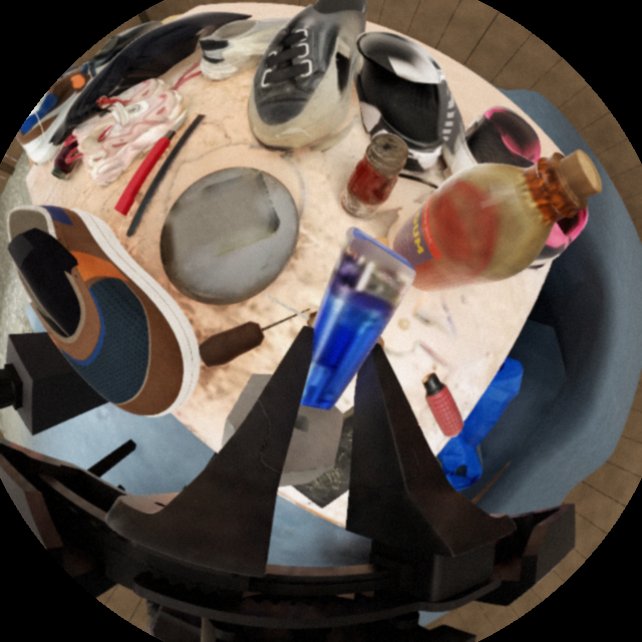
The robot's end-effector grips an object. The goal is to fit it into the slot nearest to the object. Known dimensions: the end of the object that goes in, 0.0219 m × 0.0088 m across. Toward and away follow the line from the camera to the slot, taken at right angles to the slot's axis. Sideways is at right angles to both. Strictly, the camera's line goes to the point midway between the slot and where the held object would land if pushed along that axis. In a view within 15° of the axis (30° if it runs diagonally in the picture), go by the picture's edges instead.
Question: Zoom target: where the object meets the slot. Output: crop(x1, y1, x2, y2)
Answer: crop(170, 270, 410, 510)
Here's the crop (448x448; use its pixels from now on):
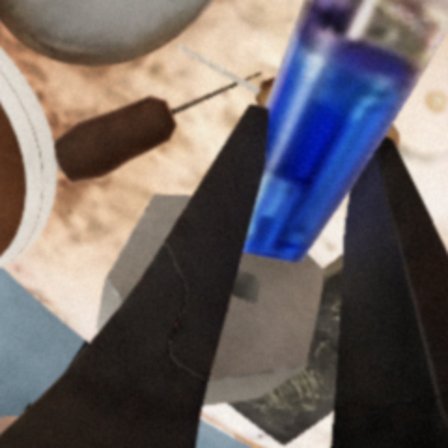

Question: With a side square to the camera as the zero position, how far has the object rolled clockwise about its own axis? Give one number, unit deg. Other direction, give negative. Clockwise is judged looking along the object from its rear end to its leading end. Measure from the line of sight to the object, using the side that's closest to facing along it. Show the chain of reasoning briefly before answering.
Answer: Across its leading end, its midline runs from x=222, y=236 to x=299, y=252
Square to the camera, that would run from x=225, y=226 to x=297, y=263
So it's rolled about 18° counterclockwise
So: -18

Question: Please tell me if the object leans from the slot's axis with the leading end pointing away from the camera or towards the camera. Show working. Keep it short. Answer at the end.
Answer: Leading end at x=261, y=245
50 mm back along its center line: x=331, y=105
If it were straight, that would be at x=354, y=105
The difference has a component of 11.3 px towards the camera
At about 2.75 px/mm, that's 11.3 / 2.75 = 4.1 mm
Its rear end leans asin(4.1 / 50) = 5° that way, so its leading end points away from the camera
So: away

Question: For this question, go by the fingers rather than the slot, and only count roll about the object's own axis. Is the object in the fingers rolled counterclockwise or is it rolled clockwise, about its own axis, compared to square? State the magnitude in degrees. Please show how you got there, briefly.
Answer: Across its leading end, its midline runs from x=222, y=236 to x=299, y=252
Square in the fingers, that would run from x=221, y=237 to x=299, y=252
So it's rolled about 1° clockwise
So: 1° clockwise

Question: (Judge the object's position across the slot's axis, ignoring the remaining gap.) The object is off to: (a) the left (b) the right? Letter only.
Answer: b

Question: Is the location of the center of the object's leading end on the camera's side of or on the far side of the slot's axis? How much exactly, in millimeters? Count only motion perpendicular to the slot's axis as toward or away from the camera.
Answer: 0.3 mm to the camera's side

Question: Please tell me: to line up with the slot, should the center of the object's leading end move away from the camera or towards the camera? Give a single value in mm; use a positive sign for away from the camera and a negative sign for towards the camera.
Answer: 0.3

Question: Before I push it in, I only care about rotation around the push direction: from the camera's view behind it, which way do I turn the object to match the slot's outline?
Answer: Clockwise

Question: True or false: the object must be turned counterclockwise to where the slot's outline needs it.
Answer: False

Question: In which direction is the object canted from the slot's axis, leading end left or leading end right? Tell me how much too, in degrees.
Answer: 4° right

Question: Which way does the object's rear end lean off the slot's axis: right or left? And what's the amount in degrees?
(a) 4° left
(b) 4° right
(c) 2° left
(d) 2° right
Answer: a
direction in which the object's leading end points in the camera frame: [-0.29, 0.74, 0.61]
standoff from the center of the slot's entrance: 22.9 mm
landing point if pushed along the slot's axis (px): x=234, y=284
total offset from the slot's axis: 3.2 mm
